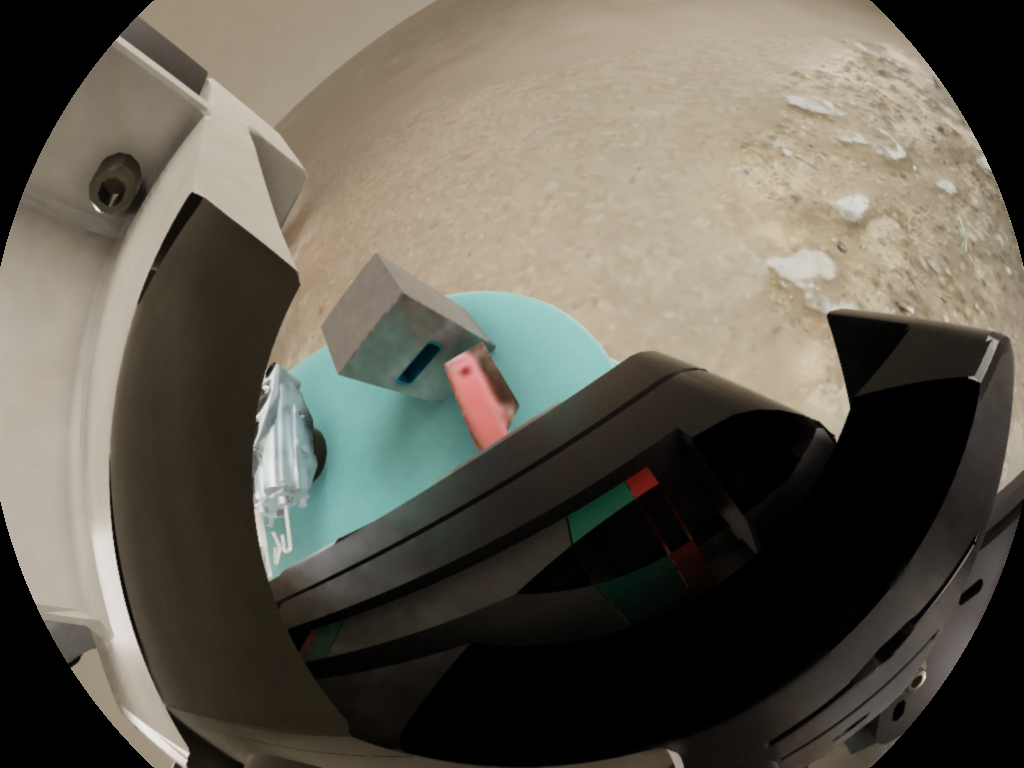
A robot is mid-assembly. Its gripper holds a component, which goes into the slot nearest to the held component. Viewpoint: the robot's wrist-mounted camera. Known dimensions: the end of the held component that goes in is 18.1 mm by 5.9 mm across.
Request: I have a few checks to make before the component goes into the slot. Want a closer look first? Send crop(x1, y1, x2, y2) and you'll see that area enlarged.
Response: crop(370, 260, 590, 480)
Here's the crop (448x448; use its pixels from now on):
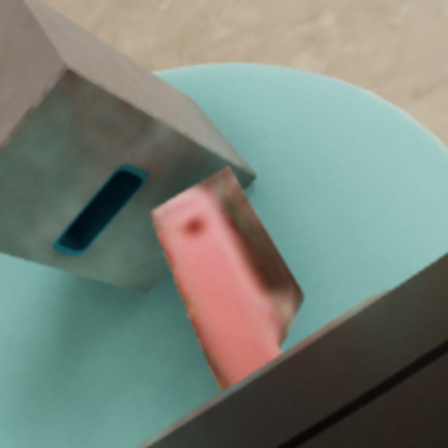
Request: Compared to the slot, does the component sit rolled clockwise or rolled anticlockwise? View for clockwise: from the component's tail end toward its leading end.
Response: Clockwise
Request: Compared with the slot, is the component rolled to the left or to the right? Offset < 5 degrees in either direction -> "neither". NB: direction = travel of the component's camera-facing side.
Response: Right
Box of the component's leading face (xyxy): [147, 165, 233, 218]
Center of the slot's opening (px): [100, 211]
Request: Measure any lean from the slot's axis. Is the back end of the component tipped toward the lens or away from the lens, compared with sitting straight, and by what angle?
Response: Toward the lens, 2°
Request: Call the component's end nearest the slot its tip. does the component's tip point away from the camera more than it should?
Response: yes
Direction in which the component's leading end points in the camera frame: [-0.43, -0.74, 0.52]
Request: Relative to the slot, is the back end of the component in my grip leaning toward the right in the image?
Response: No
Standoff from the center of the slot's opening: 4.0 mm
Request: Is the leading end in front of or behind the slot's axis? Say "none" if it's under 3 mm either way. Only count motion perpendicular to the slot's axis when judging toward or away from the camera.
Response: Behind
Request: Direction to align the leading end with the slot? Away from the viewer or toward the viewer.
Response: Toward
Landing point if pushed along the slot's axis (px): [180, 179]
